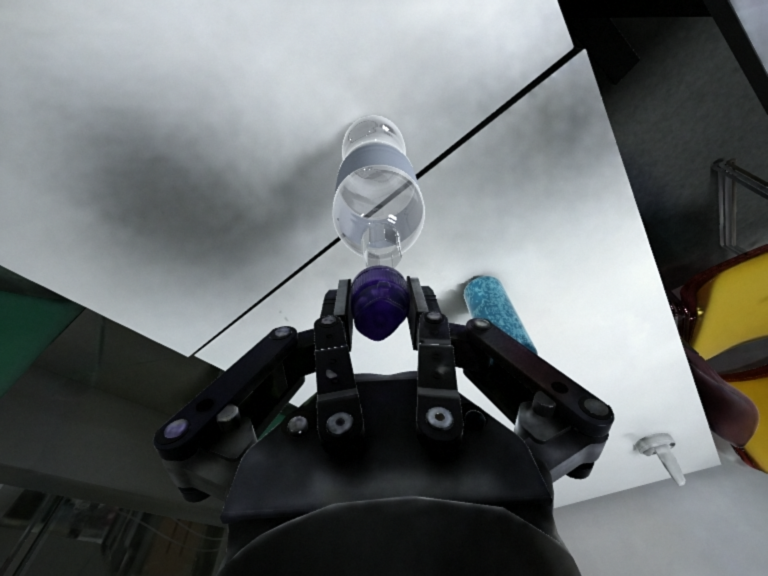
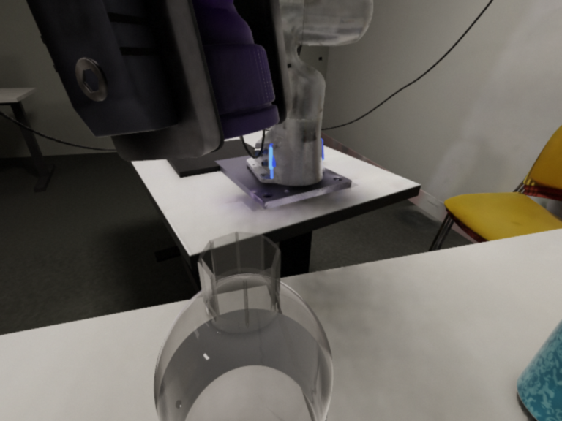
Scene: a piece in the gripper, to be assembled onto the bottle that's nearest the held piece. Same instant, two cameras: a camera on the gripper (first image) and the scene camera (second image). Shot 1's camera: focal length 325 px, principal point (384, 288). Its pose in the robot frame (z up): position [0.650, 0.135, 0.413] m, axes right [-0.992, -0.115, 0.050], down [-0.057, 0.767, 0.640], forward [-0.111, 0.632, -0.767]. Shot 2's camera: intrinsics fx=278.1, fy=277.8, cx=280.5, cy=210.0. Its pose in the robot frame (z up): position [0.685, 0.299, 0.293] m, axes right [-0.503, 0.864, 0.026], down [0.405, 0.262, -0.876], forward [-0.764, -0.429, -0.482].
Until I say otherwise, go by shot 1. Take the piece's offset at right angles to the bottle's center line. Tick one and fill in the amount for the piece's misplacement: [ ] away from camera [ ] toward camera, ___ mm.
Toward camera, 3 mm

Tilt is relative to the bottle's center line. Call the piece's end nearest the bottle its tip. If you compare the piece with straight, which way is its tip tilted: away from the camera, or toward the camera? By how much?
Away from the camera, 11 degrees

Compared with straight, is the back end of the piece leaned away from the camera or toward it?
Toward the camera
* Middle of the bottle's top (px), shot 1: (381, 256)
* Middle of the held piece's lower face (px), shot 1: (379, 291)
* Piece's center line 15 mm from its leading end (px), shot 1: (380, 306)
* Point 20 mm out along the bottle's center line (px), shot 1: (383, 274)
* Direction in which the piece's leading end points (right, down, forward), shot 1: [-0.04, -0.48, 0.88]
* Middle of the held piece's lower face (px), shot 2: (216, 132)
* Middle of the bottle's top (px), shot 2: (239, 253)
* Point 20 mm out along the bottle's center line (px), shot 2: (236, 198)
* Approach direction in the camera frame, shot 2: [-0.03, 0.88, 0.48]
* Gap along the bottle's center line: 39 mm
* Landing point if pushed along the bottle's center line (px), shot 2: (226, 256)
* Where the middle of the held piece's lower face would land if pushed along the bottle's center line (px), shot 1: (376, 252)
